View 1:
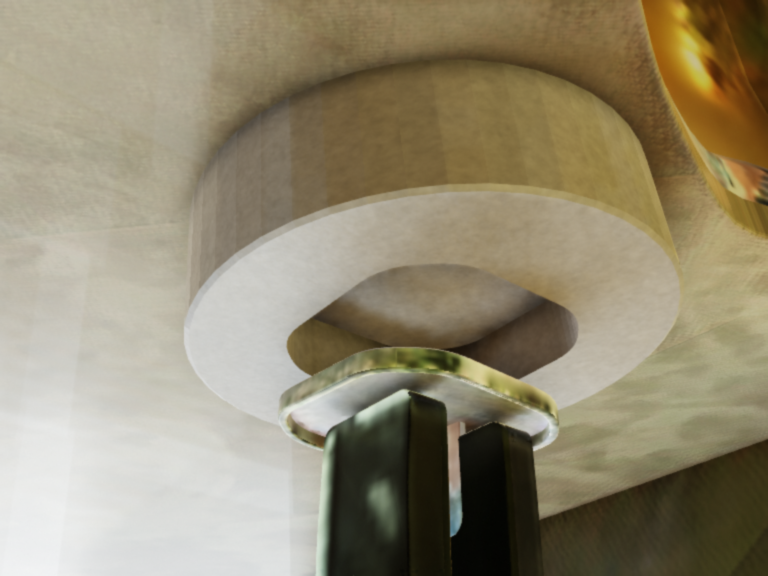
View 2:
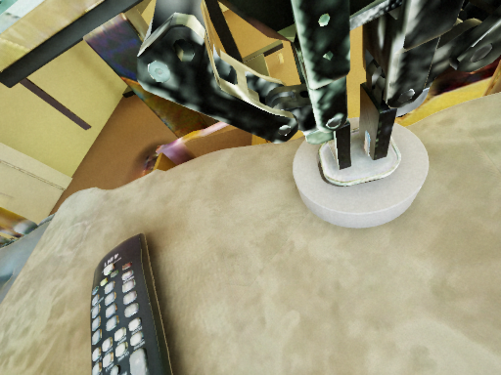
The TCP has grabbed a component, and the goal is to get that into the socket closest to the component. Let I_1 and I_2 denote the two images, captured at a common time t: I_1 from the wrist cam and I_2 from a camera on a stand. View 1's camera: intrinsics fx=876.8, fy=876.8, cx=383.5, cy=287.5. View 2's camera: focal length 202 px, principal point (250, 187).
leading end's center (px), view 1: (419, 408)
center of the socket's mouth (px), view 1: (434, 344)
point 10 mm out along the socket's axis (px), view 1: (442, 401)
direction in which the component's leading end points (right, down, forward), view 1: [0.01, -0.85, 0.52]
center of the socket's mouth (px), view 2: (351, 159)
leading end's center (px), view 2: (355, 156)
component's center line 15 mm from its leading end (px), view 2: (355, 141)
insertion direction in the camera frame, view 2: [0.37, 0.51, 0.78]
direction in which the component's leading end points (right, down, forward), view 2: [0.41, 0.42, 0.81]
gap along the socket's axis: 8.9 mm
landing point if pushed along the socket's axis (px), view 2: (355, 165)
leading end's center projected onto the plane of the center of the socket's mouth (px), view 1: (413, 358)

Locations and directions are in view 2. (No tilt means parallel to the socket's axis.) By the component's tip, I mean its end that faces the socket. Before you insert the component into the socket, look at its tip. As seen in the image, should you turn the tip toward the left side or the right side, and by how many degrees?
The left side, 2 degrees

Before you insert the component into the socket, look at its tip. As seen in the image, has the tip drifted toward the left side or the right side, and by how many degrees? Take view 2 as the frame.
The right side, 2 degrees

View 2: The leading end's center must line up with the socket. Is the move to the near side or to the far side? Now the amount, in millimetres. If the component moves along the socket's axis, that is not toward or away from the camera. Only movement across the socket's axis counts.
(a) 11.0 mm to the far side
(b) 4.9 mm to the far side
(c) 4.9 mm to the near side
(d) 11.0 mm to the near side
b

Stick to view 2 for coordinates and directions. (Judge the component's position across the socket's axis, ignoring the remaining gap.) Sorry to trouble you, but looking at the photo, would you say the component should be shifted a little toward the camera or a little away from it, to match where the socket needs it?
away

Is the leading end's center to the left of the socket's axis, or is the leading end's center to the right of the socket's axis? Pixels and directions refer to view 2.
right

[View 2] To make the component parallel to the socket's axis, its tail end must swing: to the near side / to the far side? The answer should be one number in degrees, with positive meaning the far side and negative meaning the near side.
+5
